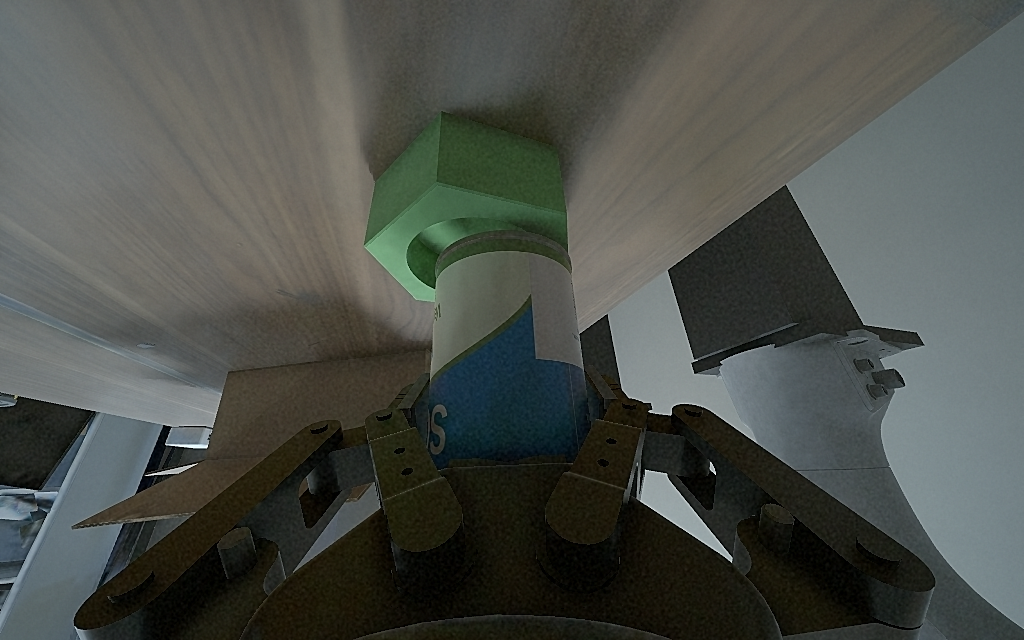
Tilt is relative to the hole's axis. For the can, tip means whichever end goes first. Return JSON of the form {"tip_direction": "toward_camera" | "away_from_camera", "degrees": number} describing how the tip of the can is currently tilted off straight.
{"tip_direction": "toward_camera", "degrees": 2}
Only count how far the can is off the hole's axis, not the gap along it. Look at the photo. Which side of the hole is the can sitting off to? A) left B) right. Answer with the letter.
B
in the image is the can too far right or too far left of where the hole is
too far right
